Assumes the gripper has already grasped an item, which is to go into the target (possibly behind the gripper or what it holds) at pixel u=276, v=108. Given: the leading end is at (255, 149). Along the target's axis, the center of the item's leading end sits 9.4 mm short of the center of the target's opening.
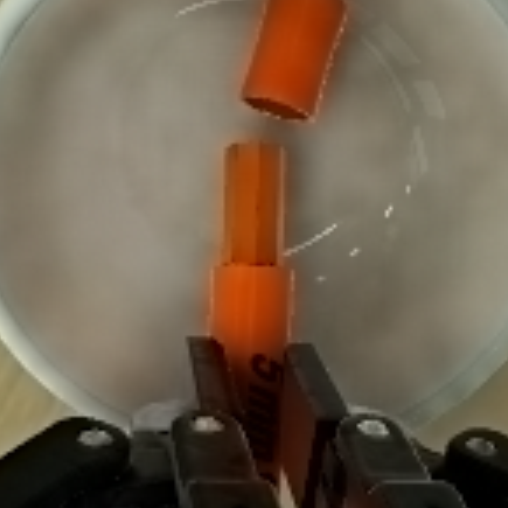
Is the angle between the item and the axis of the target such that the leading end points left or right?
Left
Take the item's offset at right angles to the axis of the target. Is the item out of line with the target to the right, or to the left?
left
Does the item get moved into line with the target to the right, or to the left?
right
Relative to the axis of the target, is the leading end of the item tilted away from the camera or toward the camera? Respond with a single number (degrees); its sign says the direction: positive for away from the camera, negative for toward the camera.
7
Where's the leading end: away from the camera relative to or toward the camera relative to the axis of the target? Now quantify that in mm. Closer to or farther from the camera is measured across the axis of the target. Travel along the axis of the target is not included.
Unclear from this view: somewhere between 8.0 mm toward and 8.0 mm away. A closer look or another angle would help.
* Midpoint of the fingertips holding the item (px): (244, 381)
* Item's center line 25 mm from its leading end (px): (252, 259)
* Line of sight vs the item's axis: 75 degrees
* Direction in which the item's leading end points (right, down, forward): [0.06, -1.00, 0.06]
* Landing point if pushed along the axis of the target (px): (267, 110)
